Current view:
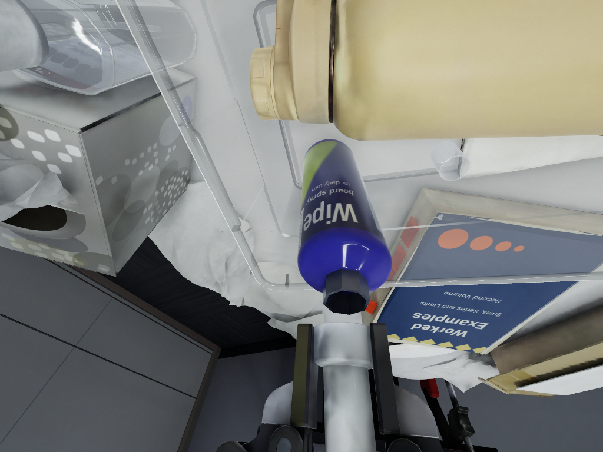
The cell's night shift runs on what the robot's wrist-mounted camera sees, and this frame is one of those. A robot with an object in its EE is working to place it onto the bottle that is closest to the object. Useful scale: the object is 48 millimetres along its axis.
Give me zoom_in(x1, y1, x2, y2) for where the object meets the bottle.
zoom_in(180, 182, 450, 452)
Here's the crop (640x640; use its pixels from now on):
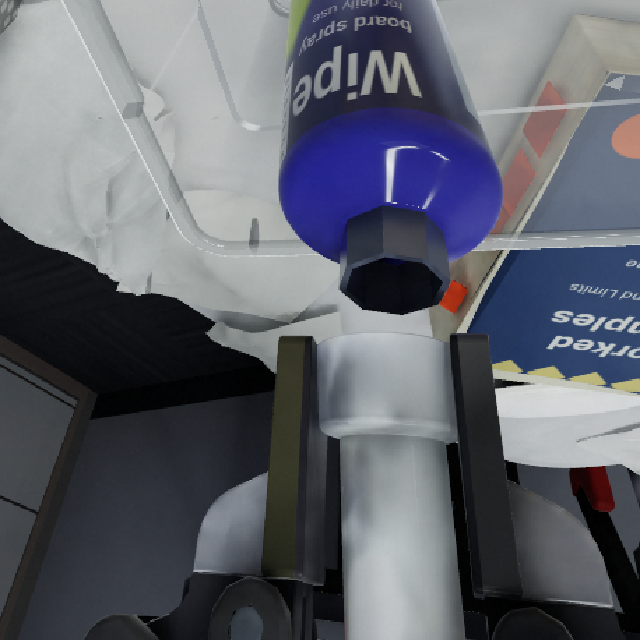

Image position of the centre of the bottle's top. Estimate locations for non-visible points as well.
x=393, y=285

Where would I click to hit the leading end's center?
x=385, y=350

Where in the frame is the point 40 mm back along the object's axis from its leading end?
x=393, y=608

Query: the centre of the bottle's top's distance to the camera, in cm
12.9 cm

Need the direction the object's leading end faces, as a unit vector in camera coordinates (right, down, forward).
[0.06, -0.81, 0.59]

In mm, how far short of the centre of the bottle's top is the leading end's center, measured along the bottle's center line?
9.7 mm

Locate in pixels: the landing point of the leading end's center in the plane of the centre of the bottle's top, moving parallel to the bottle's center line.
x=384, y=306

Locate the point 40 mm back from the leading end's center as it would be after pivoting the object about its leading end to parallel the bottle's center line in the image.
x=392, y=604

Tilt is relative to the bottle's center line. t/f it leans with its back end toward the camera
false

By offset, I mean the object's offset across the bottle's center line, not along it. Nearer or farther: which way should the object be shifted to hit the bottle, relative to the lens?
Nearer

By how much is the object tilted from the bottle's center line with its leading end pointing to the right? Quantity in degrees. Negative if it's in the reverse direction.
0
